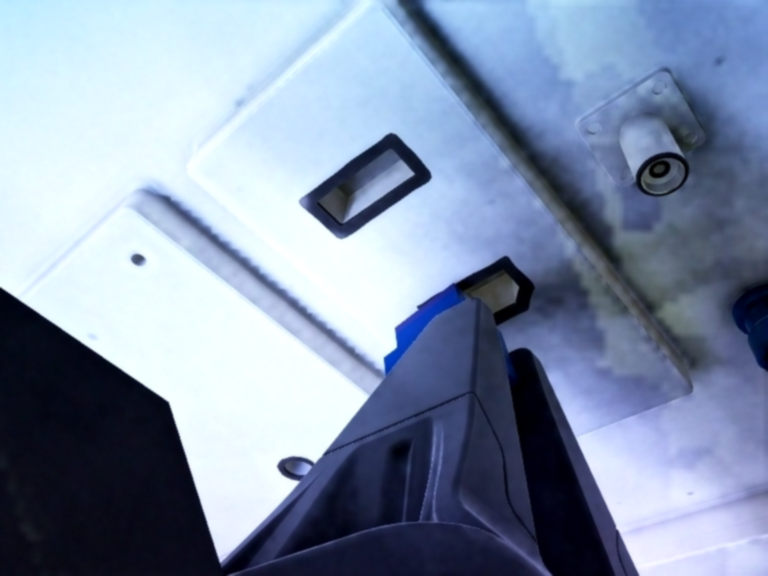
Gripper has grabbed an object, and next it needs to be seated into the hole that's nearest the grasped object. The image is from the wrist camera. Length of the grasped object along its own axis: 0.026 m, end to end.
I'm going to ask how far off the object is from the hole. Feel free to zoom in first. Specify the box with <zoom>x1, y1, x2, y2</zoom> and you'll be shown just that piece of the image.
<zoom>330, 140, 620, 430</zoom>
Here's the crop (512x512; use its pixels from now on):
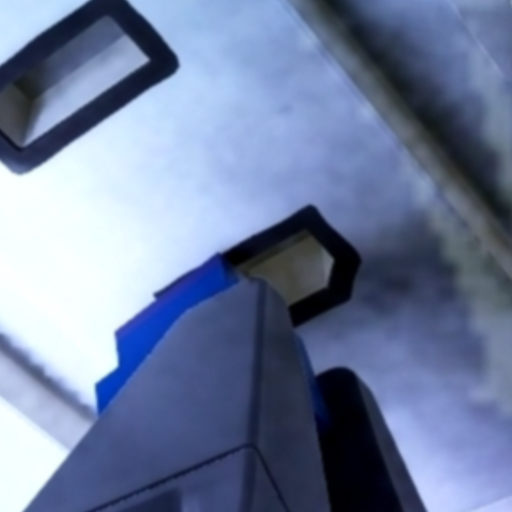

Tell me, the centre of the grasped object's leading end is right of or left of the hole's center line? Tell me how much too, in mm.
left, 10 mm

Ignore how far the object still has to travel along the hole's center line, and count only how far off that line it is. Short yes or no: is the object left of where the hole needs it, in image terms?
Yes

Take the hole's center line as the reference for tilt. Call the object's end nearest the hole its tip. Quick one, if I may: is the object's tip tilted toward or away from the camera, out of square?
Away

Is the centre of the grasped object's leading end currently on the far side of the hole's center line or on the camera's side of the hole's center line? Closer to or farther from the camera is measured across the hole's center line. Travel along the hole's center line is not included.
far side

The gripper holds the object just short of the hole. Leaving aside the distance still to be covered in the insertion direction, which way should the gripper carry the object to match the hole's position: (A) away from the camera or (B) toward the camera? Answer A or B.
B

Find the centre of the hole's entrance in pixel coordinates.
(265, 288)

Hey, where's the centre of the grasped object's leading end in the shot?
(186, 311)

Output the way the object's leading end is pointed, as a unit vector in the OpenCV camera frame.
[-0.06, -0.54, 0.84]

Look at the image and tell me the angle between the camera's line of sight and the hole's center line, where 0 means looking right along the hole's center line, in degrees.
42.6°
